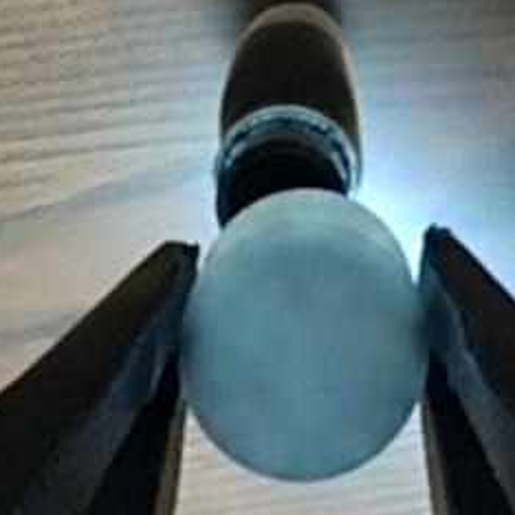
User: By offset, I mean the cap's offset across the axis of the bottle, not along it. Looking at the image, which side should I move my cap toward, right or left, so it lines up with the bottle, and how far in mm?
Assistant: Left, 5.3 mm
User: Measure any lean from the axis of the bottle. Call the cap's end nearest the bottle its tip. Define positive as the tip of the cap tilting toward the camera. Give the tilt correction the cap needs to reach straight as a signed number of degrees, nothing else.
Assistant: 11
